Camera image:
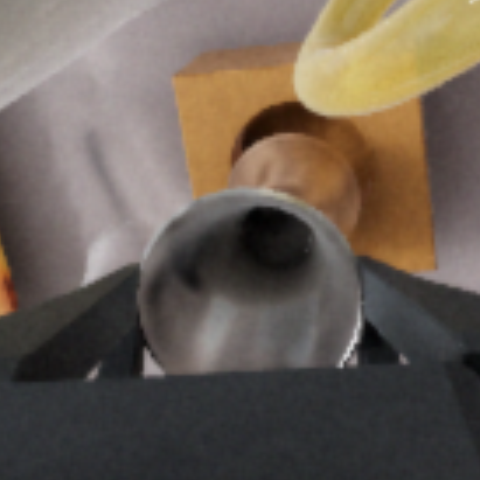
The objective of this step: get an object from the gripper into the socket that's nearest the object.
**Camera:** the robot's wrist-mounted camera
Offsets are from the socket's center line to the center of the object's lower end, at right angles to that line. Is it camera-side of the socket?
No.

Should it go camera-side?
Yes.

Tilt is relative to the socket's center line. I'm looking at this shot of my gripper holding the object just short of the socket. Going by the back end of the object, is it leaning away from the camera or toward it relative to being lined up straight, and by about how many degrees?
Toward the camera, 8.5°

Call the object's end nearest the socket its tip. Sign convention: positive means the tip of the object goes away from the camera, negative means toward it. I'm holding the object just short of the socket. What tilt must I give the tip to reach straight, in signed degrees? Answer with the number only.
-8.5
